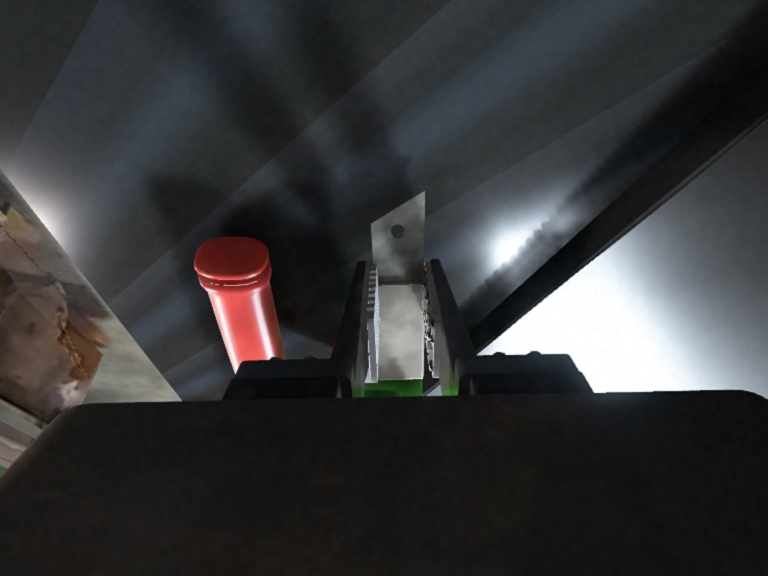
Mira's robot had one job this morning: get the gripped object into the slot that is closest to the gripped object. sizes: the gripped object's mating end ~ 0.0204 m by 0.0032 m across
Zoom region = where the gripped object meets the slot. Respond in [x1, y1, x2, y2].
[310, 190, 550, 430]
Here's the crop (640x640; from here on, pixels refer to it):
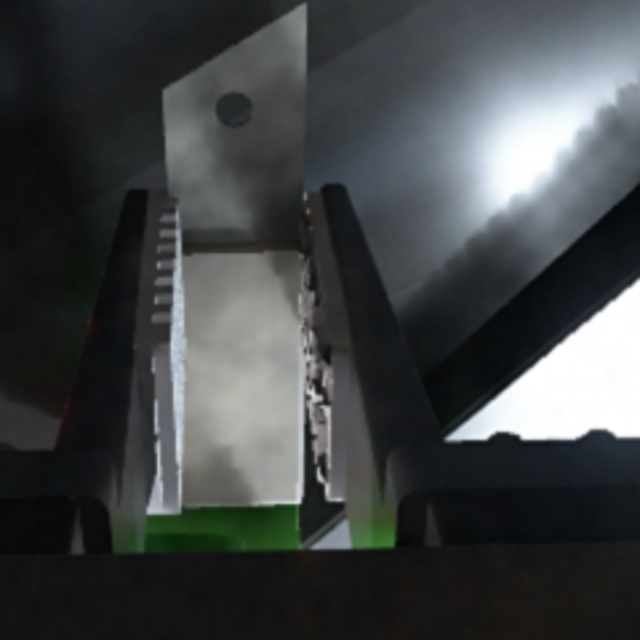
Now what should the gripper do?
Swing the gripped object's tail end 10° right and 18° towards the camera, pivoting on its leading end. Shift the gripped object 8.0 mm left and 6.4 mm towards the camera. Then guide it straight in.
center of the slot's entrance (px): [178, 549]
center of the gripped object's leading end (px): [239, 506]
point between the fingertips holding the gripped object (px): [236, 262]
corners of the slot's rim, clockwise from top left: [109, 530], [246, 535], [247, 568], [107, 564]
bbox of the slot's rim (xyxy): [107, 530, 247, 568]
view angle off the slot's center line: 23°
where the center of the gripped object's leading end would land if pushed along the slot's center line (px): [233, 527]
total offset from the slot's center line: 10.2 mm
